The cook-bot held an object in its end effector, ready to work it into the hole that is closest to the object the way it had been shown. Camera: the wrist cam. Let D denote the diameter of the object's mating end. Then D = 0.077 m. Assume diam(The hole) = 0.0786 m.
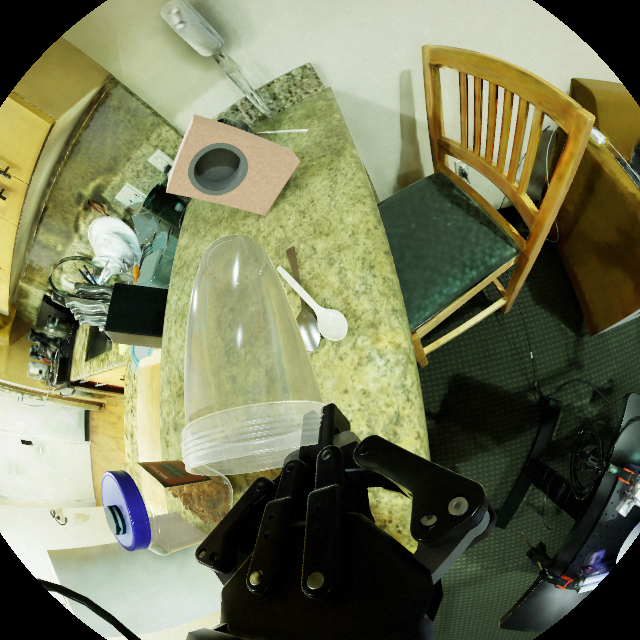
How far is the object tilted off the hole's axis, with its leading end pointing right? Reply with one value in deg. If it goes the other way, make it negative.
+5

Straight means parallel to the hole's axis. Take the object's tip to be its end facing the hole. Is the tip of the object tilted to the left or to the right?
The tip is tilted to the right.

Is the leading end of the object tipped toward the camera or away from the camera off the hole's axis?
Away

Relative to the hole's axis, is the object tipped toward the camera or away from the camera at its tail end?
Toward

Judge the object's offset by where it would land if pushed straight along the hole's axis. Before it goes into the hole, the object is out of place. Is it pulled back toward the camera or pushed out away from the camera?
Pulled back

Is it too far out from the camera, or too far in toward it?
Too far in toward the camera, 4.0 mm.

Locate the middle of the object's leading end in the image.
(234, 260)

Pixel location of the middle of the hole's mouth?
(218, 170)

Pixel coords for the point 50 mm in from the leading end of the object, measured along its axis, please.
(237, 296)

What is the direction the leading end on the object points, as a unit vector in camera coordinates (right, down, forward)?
[-0.27, -0.79, 0.55]

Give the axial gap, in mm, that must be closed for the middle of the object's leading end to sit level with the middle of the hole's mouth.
Can't tell exactly from this far: roughly 203 to 250 mm. A closer look would help.

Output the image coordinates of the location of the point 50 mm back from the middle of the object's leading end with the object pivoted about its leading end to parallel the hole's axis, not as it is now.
(242, 299)

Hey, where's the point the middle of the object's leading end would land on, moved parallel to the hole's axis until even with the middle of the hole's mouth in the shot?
(218, 168)
